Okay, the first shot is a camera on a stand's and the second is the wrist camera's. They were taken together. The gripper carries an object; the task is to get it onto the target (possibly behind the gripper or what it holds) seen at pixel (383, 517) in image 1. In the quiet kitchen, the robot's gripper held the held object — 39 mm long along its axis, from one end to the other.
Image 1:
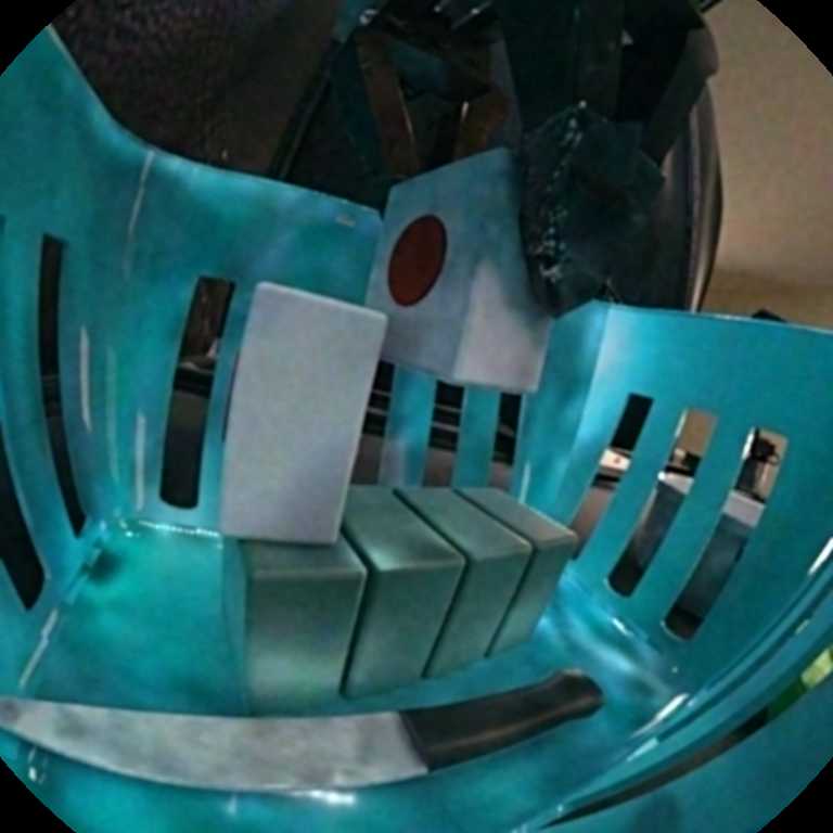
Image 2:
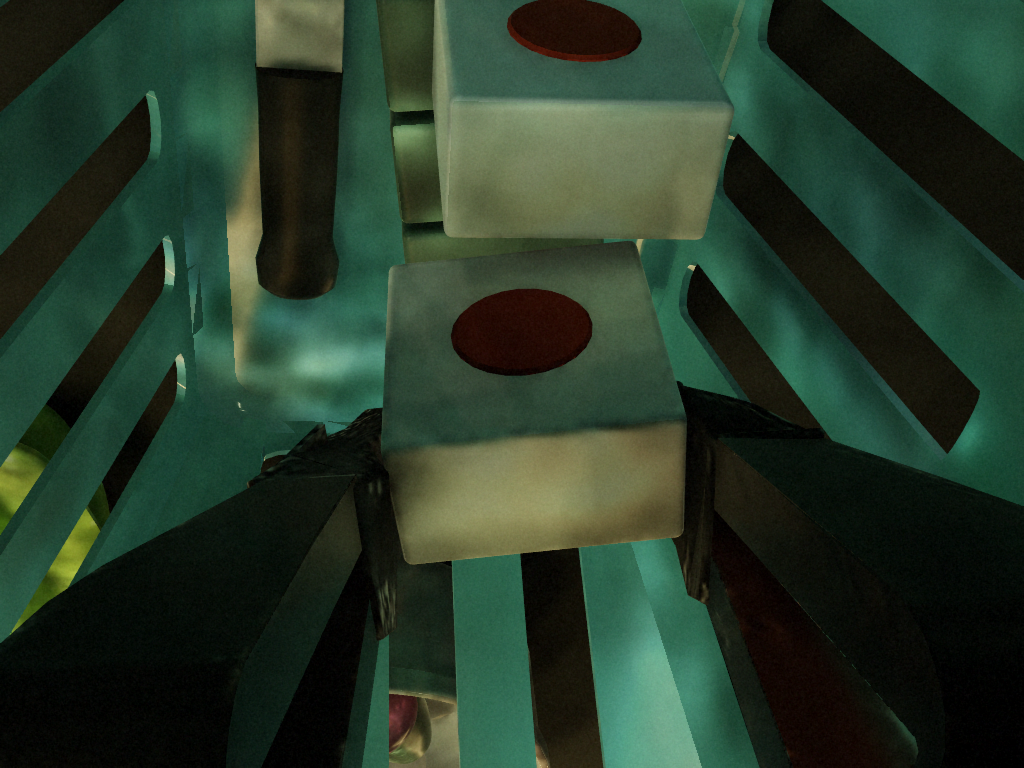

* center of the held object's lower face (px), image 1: (436, 370)
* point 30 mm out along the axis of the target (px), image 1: (418, 379)
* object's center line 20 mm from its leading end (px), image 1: (457, 272)
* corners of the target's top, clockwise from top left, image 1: (314, 481), (385, 484), (469, 558), (379, 569)
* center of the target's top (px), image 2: (502, 170)
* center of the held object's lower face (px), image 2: (517, 308)
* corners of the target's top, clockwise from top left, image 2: (388, 124), (611, 109), (606, 212), (400, 227)
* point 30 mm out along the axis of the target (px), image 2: (520, 280)
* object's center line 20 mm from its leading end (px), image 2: (527, 394)
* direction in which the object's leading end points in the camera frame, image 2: [-0.06, -0.63, 0.78]
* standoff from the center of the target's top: 32.4 mm
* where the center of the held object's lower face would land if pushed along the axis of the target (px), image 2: (498, 187)
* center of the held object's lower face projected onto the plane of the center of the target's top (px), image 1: (397, 518)
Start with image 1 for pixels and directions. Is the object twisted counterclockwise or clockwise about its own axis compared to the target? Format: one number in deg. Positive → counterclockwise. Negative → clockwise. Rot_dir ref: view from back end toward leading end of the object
3
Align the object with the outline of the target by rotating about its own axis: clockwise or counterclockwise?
clockwise
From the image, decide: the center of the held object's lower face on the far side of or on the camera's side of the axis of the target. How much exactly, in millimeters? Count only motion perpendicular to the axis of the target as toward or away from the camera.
1.2 mm to the far side
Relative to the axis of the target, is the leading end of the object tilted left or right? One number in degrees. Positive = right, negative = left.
2
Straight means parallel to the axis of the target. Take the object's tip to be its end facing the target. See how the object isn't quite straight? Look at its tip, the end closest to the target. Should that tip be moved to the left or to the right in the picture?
Left
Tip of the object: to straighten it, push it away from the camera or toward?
Toward
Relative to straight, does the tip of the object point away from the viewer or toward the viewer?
away
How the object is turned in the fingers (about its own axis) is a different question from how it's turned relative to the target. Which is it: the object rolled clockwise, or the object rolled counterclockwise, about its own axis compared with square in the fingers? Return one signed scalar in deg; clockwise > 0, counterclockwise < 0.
-2
